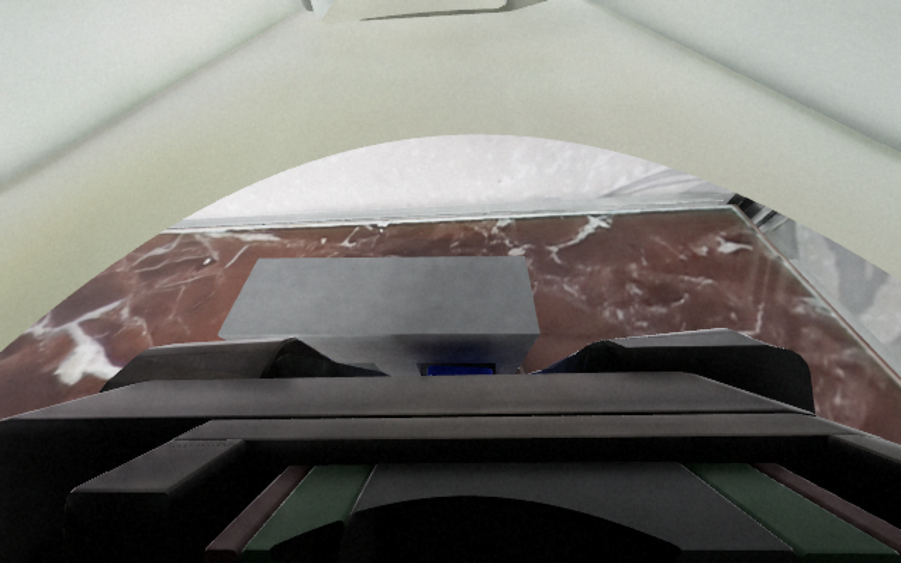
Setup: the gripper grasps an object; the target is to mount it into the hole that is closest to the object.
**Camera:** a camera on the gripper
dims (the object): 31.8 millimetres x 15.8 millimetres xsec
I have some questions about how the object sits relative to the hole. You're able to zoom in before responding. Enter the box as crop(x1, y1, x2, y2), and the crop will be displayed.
crop(390, 290, 550, 450)
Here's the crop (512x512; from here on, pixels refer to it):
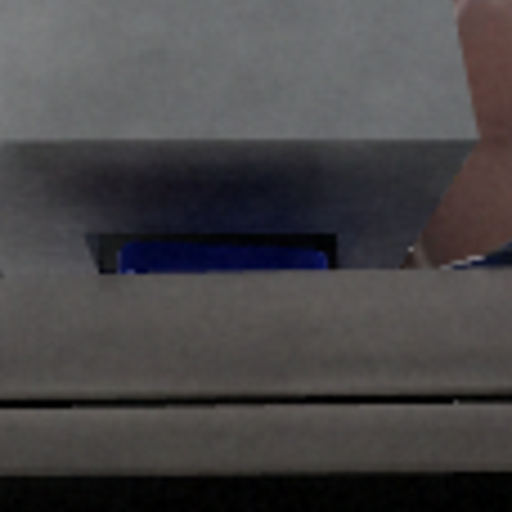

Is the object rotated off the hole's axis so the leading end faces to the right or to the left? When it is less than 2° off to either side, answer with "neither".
neither

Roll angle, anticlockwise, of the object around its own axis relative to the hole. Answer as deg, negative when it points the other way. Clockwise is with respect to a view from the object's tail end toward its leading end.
-9

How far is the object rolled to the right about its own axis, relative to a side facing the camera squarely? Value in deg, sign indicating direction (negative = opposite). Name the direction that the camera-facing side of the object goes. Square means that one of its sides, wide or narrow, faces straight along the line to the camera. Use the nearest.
10

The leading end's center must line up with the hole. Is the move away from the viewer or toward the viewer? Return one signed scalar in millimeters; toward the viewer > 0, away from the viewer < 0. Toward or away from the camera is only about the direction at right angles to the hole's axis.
-2

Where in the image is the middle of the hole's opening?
[219, 254]

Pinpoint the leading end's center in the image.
[221, 255]

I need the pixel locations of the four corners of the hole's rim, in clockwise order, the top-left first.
[82, 232], [357, 233], [340, 273], [98, 273]

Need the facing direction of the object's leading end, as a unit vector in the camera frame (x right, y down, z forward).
[0.00, -0.82, 0.57]

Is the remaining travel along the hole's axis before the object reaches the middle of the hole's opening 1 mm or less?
Yes

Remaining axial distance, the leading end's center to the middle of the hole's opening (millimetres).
1 mm

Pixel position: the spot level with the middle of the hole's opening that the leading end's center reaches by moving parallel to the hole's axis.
[221, 250]

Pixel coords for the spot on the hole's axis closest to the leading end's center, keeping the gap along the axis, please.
[219, 259]
